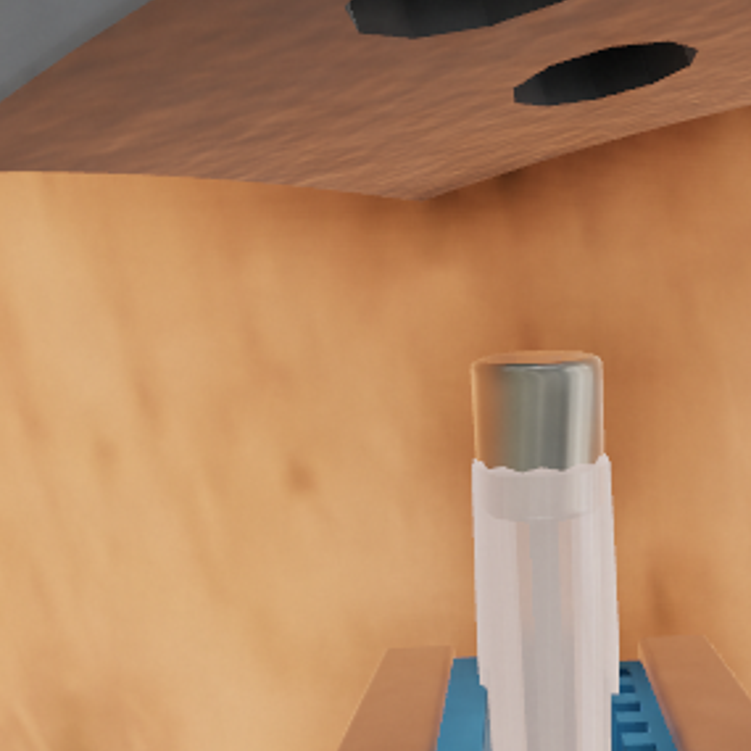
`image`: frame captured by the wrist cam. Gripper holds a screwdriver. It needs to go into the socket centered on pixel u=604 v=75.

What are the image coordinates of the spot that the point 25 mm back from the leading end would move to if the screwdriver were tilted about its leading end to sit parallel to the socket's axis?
(624, 689)
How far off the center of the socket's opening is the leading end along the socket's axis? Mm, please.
18.5 mm
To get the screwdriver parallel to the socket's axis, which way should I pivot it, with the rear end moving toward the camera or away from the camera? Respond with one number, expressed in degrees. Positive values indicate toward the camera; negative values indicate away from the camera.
7
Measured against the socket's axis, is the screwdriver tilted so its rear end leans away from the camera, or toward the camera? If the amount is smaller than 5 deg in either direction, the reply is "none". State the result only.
away
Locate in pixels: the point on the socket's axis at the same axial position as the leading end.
(676, 322)
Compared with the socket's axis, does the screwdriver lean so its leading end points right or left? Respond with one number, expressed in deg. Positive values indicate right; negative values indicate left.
13
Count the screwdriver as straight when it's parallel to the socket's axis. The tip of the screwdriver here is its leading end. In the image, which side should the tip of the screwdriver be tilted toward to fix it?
Left
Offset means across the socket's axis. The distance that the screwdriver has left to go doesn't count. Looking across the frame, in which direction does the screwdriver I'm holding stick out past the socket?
To the left.
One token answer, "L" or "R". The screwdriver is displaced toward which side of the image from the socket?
L
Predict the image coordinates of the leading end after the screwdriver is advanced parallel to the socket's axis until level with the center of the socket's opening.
(461, 109)
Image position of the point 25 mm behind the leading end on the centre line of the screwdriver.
(549, 684)
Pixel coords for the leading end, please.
(535, 356)
